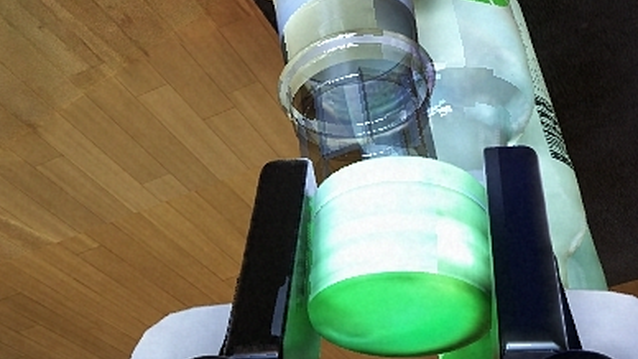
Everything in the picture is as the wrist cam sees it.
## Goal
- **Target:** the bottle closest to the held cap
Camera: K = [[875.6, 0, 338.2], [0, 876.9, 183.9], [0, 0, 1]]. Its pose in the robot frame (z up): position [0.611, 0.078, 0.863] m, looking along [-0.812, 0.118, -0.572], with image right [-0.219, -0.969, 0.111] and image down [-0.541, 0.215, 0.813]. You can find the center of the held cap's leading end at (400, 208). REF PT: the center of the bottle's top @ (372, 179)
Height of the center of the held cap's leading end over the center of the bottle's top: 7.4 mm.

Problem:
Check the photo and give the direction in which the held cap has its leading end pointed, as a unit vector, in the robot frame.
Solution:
[-0.03, -0.14, -0.99]
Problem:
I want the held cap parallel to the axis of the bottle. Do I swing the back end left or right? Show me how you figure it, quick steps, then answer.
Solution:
Leading end at (400, 208)
10 mm back along its center line: (400, 269)
If it were straight, that would be at (411, 268)
The difference has a component of 10.5 px left
At about 7.3 px/mm, that's 10.5 / 7.3 = 1.4 mm
Its back end leans asin(1.4 / 10) = 8° that way, so its leading end points right
Answer: right
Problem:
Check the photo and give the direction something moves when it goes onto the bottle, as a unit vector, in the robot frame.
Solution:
[0.00, 0.00, -1.00]
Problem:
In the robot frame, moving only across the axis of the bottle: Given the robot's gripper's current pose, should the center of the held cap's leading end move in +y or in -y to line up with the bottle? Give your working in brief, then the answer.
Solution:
Move right ≈ -3.4 mm, along [-0.08, -1.00, 0.00]
Move away from the camera ≈ 2.2 mm, along [-1.00, 0.08, 0.00]
y: -3.4 × -1.0 + 2.2 × 0.08 = 3.6 mm
Answer: +y
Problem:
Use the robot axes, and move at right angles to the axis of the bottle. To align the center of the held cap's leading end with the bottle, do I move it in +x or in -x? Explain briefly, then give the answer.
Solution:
Move right ≈ -3.4 mm, along [-0.08, -1.00, 0.00]
Move away from the camera ≈ 2.2 mm, along [-1.00, 0.08, 0.00]
x: -3.4 × -0.08 + 2.2 × -1.0 = -1.9 mm
Answer: -x
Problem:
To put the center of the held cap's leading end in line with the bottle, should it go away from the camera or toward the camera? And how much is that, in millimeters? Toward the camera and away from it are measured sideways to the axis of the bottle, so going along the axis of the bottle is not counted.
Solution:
away, 2.2 mm
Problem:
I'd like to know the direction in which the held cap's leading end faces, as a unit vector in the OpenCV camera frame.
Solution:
[0.03, -0.82, 0.57]
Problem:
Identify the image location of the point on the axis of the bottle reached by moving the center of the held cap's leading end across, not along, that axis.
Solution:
(378, 220)
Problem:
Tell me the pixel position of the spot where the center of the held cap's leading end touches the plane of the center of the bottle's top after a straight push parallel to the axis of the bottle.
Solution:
(392, 166)
